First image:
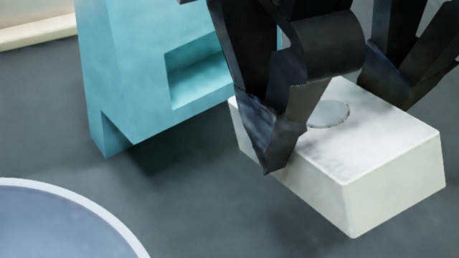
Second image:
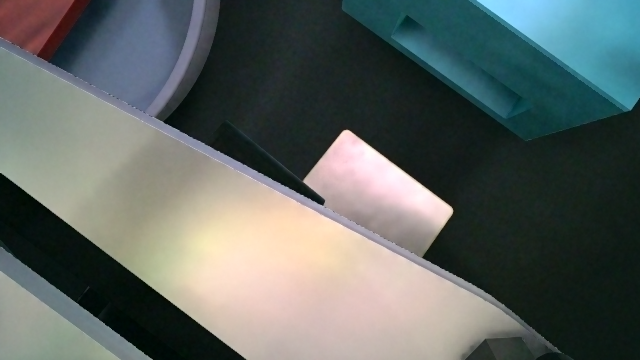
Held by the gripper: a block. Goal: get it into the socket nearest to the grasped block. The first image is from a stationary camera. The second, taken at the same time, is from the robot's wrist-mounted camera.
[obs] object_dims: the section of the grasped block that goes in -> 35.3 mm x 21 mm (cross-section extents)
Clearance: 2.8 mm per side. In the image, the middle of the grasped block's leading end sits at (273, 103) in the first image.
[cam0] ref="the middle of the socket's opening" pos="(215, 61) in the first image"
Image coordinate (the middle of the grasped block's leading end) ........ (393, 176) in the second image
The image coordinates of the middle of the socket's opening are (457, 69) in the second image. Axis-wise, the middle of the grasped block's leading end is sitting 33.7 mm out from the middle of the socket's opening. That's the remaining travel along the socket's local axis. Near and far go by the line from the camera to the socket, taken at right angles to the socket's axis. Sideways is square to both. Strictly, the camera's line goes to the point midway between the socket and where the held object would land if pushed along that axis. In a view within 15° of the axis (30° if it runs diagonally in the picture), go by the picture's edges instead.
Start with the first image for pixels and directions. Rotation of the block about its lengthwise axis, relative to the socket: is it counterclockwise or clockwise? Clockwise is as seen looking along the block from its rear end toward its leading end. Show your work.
Across its leading end, its midline runs from (231, 124) to (314, 82)
Matched to the socket, that would run from (231, 122) to (314, 84)
So it's rolled about 2° counterclockwise
Answer: Counterclockwise

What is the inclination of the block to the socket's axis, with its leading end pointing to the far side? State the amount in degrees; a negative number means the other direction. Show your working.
Leading end at (273, 103)
50 mm back along its center line: (358, 160)
If it were straight, that would be at (364, 181)
The difference has a component of 15.9 px to the near side
At about 1.78 px/mm, that's 15.9 / 1.78 = 8.9 mm
Its rear end leans asin(8.9 / 50) = 10° that way, so its leading end points to the far side
Answer: +10

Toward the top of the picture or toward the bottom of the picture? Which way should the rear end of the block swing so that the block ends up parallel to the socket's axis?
Down
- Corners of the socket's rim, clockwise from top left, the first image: (163, 53), (258, 10), (262, 67), (172, 110)
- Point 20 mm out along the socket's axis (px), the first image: (245, 87)
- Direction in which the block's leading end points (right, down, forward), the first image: [-0.49, -0.38, 0.78]
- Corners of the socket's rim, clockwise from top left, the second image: (401, 11), (535, 106), (505, 119), (390, 36)
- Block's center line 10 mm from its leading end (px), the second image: (371, 204)
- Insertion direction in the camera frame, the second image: [0.59, -0.81, 0.03]
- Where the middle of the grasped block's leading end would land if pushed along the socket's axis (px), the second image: (465, 75)
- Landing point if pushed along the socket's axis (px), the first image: (221, 58)
